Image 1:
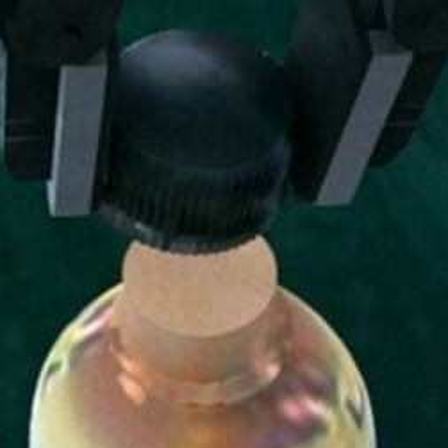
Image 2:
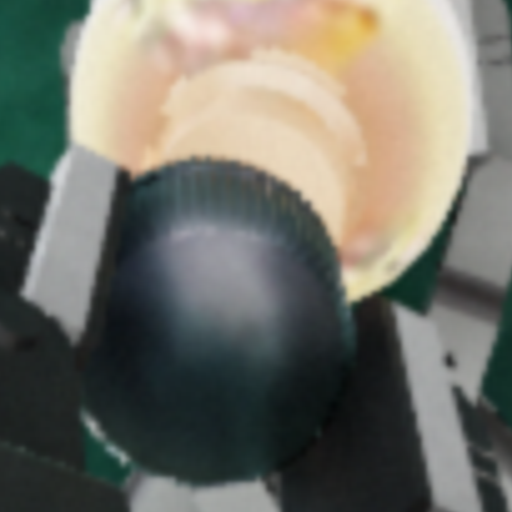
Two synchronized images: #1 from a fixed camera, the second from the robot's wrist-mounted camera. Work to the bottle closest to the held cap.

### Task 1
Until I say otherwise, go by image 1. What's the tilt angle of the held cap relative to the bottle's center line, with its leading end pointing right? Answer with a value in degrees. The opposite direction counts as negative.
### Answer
-7

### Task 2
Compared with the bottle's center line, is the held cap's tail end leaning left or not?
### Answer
No

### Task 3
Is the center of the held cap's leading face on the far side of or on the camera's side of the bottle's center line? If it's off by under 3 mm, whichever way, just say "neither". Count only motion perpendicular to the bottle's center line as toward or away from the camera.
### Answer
neither

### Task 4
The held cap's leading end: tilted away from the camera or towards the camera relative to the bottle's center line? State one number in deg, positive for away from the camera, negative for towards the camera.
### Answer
-2

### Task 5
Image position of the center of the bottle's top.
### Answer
(199, 271)

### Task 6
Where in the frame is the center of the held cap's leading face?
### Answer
(185, 175)

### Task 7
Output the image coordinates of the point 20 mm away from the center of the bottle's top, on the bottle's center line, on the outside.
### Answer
(198, 197)

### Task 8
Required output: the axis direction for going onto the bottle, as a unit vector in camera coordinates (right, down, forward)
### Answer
[0.12, 0.58, 0.80]

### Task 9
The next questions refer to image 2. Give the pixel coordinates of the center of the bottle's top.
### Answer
(245, 211)

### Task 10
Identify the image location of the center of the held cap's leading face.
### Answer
(205, 288)

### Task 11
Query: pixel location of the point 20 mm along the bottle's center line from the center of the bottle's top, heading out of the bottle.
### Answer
(232, 266)

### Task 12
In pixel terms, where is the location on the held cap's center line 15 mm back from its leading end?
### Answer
(210, 348)

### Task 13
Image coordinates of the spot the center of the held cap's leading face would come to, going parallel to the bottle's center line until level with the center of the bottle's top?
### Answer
(226, 210)

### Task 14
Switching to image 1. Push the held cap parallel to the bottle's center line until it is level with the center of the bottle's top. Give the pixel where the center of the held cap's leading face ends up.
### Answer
(187, 278)
